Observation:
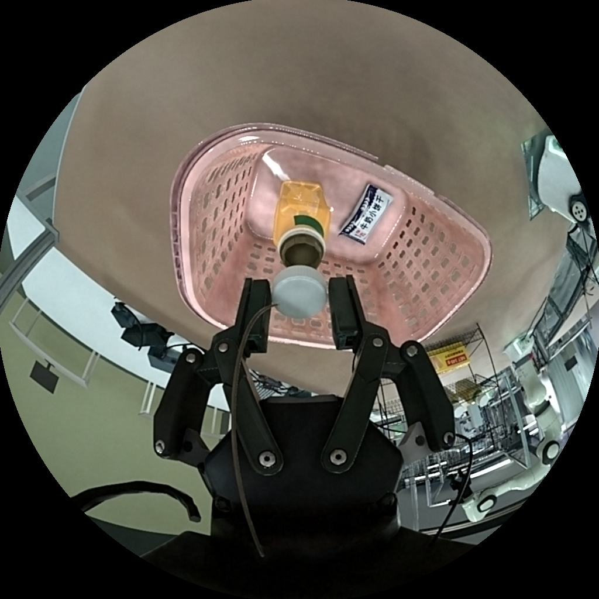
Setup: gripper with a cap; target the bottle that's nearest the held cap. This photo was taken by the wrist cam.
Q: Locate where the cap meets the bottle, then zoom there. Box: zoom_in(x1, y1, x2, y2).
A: zoom_in(220, 200, 350, 330)
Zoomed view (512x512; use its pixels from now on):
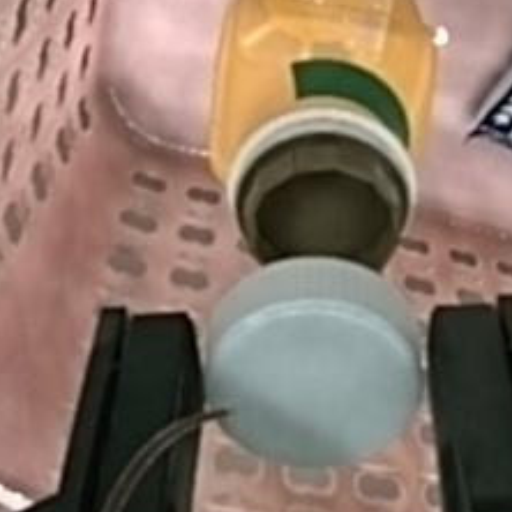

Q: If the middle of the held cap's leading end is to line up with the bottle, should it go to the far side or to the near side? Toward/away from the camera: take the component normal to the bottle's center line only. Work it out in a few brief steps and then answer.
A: Leading end at (313, 347), bottle at (323, 231)
Gap along the axis ≈ 32.3 mm
Pushed straight on, it lands at (311, 243)
Its miss has a component of 11.4 px to the far side
Scale that way ≈ 3.87 px/mm
Offset = 11.4 / 3.87 = 2.9 mm
=> near side

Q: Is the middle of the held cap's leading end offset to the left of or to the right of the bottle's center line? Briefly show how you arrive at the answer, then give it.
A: Leading end at (313, 347), bottle at (323, 231)
Gap along the axis ≈ 32.3 mm
Pushed straight on, it lands at (311, 243)
Its miss has a component of 12.4 px left
Scale that way ≈ 4.78 px/mm
Offset = 12.4 / 4.78 = 2.6 mm
=> left

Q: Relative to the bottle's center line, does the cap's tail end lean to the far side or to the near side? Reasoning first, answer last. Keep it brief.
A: If it were straight, the cap would be seen about 43° from end-on
It's seen about 38° from end-on
Its tail end leans 43 - 38 = 5° to the near side, so its leading end points to the far side
=> near side

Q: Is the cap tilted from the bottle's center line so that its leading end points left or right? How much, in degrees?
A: 0°

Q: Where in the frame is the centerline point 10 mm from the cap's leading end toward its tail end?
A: (313, 383)

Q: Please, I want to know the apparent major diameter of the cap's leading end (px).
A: 214

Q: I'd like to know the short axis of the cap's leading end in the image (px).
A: 168

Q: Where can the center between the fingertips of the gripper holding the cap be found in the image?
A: (313, 333)

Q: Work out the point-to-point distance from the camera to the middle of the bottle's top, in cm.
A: 17.3 cm

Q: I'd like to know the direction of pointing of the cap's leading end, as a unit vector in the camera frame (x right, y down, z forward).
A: [0.00, -0.66, 0.75]

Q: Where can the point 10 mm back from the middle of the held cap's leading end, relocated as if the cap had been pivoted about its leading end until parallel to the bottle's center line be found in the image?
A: (314, 387)
